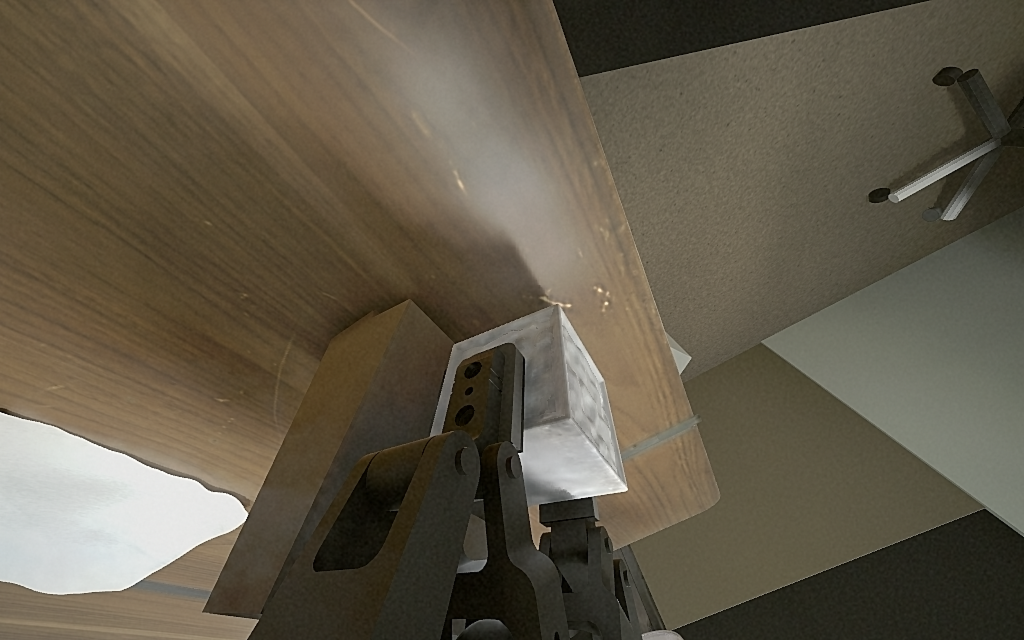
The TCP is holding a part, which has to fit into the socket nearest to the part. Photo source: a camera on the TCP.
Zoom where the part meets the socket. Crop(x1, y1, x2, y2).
crop(290, 210, 670, 590)
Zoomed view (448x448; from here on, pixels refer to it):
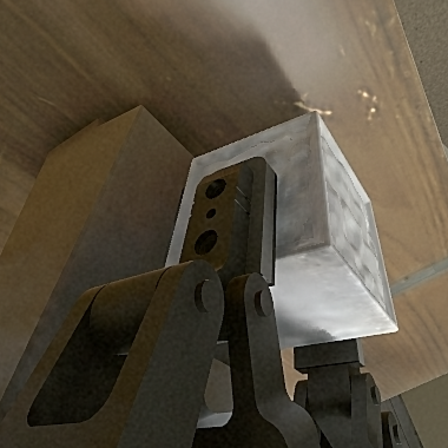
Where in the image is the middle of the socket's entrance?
(212, 278)
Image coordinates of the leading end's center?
(222, 253)
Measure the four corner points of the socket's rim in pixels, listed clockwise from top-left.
(183, 187), (253, 250), (243, 373), (146, 321)
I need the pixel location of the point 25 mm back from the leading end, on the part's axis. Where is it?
(282, 237)
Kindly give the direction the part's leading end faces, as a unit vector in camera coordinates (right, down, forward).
[-0.86, 0.34, 0.37]
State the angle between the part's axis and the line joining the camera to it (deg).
57
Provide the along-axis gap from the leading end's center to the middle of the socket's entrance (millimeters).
12.3
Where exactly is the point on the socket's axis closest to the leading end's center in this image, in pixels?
(238, 271)
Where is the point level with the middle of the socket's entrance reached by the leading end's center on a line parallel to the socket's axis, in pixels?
(195, 260)
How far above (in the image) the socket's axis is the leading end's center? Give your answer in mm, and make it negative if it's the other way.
+7.9
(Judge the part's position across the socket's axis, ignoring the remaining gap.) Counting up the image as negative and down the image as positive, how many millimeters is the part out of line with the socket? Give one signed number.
-7.9 mm
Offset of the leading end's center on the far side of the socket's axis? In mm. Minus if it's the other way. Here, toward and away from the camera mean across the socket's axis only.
-8.5
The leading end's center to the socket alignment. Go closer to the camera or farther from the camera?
Farther
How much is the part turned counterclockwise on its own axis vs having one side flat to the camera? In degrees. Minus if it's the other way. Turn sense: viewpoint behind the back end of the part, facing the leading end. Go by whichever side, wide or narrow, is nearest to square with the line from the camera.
-36
